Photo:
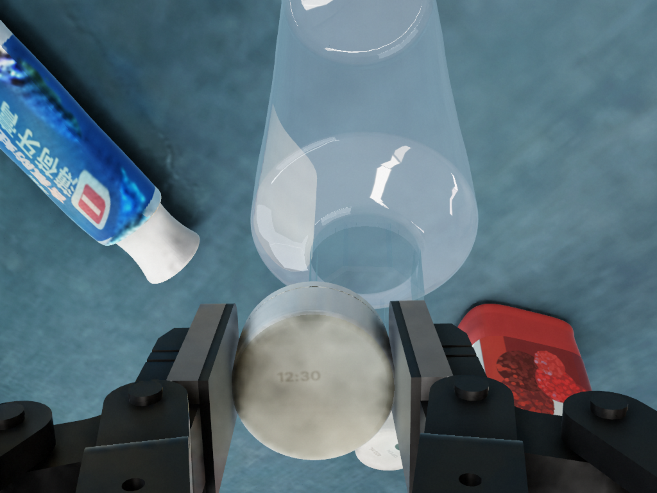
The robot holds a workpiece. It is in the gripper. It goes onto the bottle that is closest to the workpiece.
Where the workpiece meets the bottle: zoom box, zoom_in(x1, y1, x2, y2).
zoom_in(190, 173, 510, 493)
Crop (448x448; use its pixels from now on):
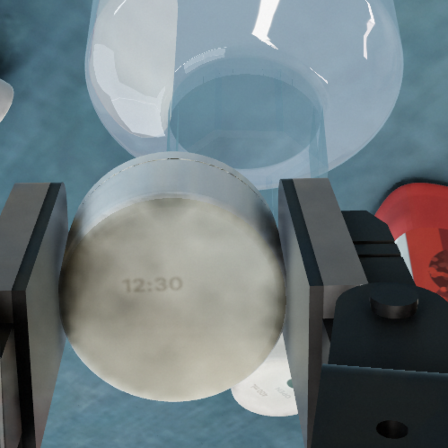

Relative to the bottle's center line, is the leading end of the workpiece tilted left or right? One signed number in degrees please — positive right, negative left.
-1

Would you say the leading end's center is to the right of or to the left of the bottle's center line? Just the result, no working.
Left

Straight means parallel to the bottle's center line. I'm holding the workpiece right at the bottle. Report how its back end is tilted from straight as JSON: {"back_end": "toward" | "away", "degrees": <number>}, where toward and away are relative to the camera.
{"back_end": "toward", "degrees": 23}

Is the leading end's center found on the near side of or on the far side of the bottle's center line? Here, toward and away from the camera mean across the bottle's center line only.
Far side

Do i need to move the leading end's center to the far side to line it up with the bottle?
No
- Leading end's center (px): (174, 249)
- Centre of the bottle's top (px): (245, 189)
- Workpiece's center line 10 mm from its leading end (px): (173, 279)
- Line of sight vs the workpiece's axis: 25°
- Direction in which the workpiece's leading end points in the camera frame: [0.00, -0.30, 0.95]
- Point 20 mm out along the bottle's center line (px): (247, 291)
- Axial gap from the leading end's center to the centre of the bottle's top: 9.3 mm
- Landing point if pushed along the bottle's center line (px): (176, 204)
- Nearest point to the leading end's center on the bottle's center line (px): (246, 234)
